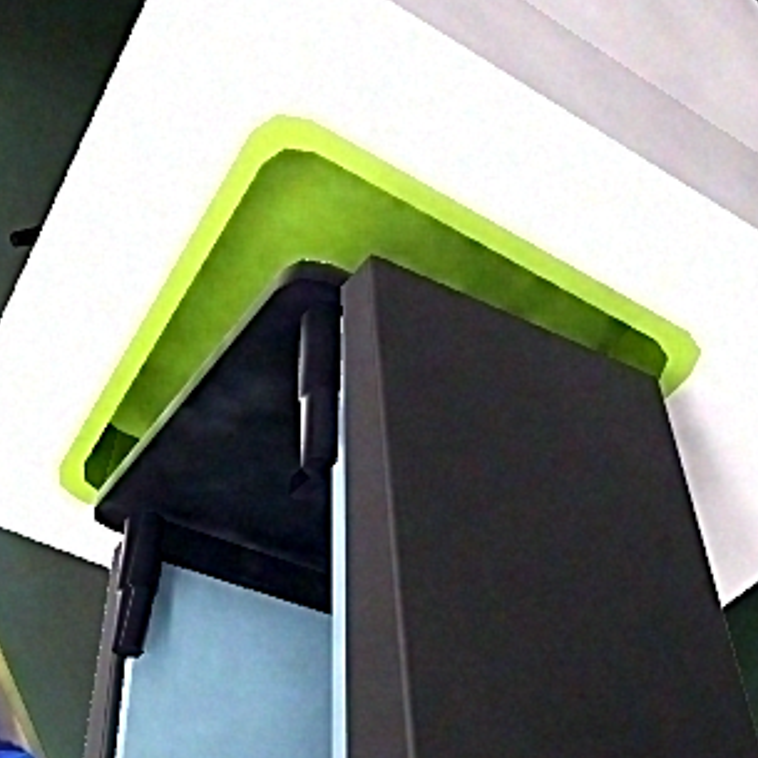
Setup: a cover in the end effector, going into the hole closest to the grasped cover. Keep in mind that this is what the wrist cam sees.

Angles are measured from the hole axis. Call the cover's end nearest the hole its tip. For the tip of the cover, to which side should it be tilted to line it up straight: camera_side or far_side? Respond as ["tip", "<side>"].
["tip", "far_side"]

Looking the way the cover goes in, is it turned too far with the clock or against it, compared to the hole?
With it
